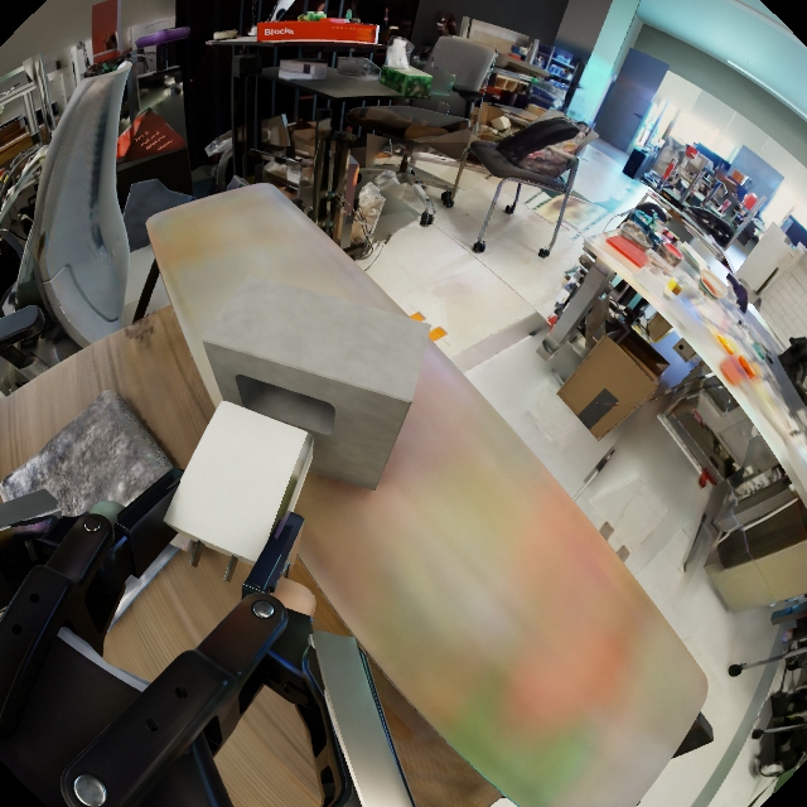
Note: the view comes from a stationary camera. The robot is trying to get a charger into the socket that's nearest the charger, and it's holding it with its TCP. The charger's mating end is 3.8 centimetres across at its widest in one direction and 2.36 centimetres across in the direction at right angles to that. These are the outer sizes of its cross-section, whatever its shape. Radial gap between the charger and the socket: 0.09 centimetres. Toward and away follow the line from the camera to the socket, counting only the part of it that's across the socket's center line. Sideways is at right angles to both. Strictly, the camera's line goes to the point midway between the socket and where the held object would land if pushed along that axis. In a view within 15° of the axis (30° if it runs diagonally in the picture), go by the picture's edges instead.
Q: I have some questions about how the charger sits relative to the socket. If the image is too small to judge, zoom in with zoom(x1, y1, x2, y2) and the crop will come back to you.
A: zoom(110, 350, 430, 670)
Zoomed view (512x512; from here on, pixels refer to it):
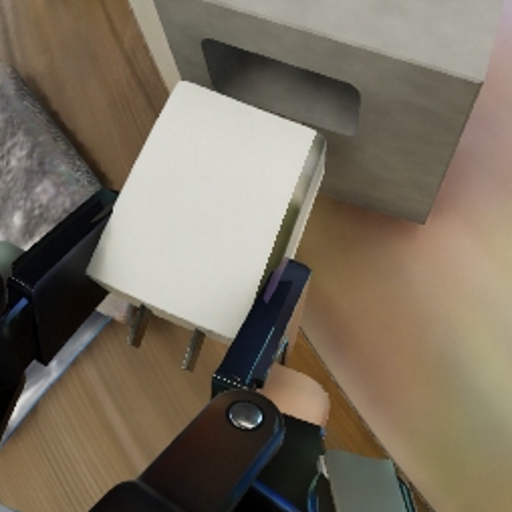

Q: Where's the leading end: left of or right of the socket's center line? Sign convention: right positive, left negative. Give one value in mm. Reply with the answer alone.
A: -2.3

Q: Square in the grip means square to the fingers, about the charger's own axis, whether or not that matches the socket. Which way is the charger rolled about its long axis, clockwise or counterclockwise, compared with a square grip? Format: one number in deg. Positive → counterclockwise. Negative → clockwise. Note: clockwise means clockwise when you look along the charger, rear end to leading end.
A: -1

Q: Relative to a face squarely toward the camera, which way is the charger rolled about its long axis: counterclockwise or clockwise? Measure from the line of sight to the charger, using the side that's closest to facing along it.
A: counterclockwise

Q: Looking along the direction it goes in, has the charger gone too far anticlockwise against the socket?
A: No

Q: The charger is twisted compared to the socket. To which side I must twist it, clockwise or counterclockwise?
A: Counterclockwise

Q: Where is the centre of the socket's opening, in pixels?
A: [280, 89]

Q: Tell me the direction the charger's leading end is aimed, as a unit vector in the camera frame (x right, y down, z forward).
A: [0.22, -0.79, 0.57]

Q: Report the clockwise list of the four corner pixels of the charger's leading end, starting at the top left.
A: [174, 75], [328, 130], [325, 173], [190, 124]

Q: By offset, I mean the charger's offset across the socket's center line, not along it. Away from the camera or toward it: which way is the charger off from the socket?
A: away

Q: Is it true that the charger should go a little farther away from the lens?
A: No

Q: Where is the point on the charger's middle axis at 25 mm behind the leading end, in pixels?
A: [210, 222]

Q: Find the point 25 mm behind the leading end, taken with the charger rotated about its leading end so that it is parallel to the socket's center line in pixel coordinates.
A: [211, 223]

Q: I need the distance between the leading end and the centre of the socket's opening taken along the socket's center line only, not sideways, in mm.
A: 9.8 mm

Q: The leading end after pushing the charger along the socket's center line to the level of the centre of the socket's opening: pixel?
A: [267, 93]

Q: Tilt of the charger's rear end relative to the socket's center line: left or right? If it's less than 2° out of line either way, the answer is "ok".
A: ok
